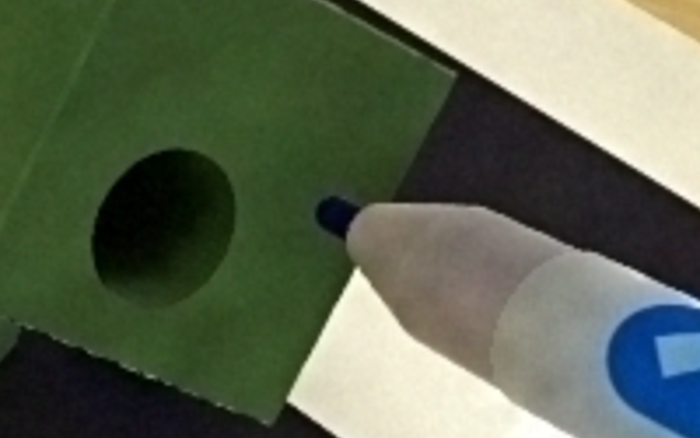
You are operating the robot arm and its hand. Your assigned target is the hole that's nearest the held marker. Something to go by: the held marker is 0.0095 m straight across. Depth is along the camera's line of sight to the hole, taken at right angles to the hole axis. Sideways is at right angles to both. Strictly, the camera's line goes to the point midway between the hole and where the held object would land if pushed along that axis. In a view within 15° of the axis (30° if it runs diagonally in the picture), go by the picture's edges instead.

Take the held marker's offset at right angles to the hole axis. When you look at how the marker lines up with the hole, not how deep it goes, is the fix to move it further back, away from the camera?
No
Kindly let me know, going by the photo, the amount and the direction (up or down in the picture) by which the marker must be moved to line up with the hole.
Down, 6 mm
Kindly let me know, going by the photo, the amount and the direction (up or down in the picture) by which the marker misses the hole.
Up, 6 mm
